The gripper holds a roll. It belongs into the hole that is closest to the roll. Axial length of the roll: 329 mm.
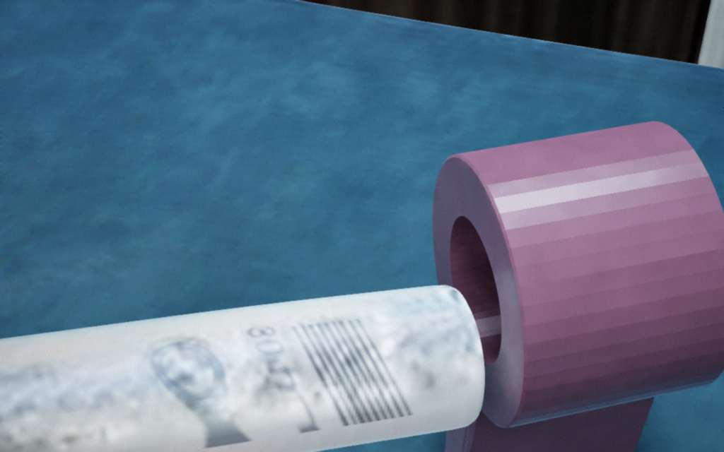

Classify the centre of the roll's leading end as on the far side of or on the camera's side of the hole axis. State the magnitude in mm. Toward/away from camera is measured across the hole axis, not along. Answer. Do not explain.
camera's side, 0.8 mm

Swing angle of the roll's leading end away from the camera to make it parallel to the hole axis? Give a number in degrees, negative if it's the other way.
-4.3

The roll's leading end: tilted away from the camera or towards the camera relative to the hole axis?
away

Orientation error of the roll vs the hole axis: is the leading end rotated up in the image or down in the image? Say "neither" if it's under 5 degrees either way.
neither

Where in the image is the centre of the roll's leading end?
(461, 354)

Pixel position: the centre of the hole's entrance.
(474, 291)

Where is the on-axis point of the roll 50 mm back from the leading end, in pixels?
(263, 381)

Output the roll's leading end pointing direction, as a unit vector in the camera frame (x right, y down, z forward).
[0.96, -0.10, 0.28]

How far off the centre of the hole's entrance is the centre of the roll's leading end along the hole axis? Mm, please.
6.8 mm

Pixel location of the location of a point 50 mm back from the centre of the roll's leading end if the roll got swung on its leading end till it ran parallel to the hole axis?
(262, 394)

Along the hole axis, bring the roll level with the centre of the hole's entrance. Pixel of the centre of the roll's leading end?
(487, 349)
